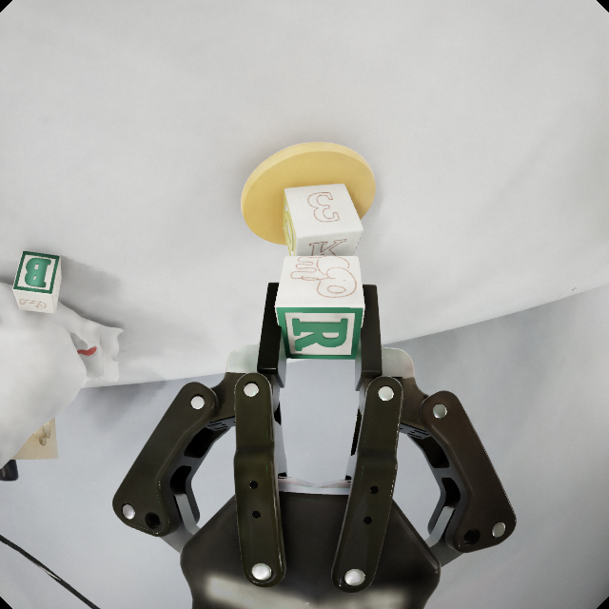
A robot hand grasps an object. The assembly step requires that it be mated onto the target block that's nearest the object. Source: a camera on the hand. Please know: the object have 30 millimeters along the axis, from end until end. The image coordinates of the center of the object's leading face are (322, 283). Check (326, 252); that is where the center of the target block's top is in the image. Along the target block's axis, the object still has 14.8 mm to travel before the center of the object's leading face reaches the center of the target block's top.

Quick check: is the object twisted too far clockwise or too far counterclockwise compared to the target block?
counterclockwise
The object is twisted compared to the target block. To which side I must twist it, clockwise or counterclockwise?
Clockwise
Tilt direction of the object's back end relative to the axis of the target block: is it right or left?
left
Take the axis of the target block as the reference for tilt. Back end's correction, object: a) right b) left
a
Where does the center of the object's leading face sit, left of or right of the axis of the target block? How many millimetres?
left, 5.9 mm
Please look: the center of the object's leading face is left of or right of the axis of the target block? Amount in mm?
left, 5.9 mm
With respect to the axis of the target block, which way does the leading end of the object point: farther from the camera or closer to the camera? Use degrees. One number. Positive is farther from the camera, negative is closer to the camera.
27
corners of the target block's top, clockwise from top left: (296, 237), (365, 229), (350, 265), (293, 273)
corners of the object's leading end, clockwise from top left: (284, 254), (358, 254), (354, 308), (290, 307)
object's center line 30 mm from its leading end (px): (320, 335)
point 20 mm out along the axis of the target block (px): (338, 290)
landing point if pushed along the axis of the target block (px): (314, 255)
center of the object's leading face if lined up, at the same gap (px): (335, 280)
